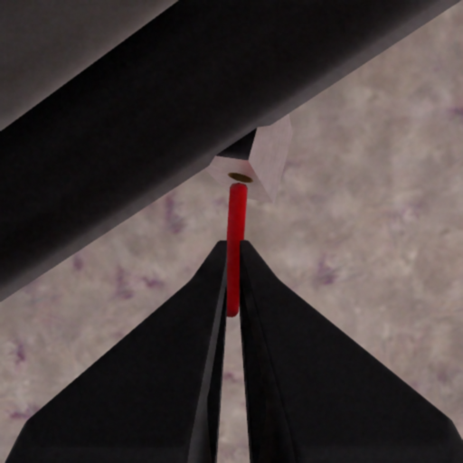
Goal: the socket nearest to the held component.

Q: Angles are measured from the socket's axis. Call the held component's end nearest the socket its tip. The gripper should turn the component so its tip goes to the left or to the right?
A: So the tip goes to the right.
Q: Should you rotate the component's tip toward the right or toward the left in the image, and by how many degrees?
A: Toward the right, 12°
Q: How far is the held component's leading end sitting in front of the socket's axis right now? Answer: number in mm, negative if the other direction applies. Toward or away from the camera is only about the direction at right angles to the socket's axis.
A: 2.9
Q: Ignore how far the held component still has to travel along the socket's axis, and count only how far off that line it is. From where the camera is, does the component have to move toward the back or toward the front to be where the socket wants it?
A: back
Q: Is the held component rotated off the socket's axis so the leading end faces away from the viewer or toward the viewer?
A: Toward
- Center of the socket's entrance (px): (240, 177)
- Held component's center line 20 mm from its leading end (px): (235, 238)
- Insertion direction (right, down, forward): [0.27, -0.96, 0.10]
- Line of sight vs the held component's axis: 89°
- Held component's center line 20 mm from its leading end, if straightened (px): (223, 237)
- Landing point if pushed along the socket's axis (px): (241, 175)
